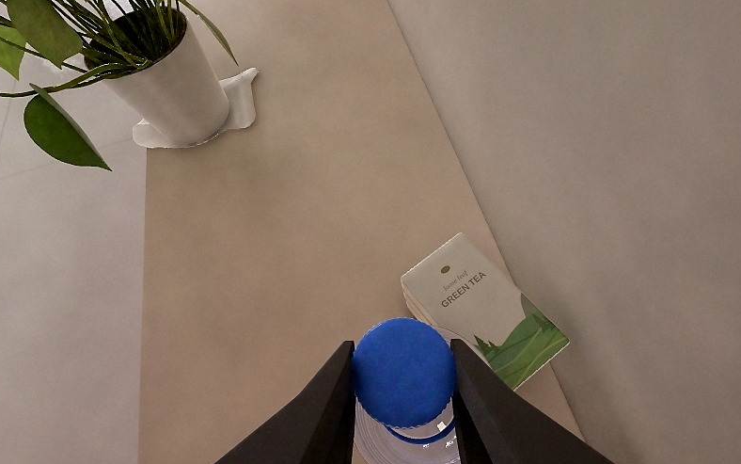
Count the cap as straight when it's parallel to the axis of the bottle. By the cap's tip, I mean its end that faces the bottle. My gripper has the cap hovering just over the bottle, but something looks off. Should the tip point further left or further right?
Further right.

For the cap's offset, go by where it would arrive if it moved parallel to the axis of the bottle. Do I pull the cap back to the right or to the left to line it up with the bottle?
right

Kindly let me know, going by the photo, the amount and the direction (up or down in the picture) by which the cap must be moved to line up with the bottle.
Down, 4.6 mm

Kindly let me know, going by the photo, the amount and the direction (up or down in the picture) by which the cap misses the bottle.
Up, 4.6 mm
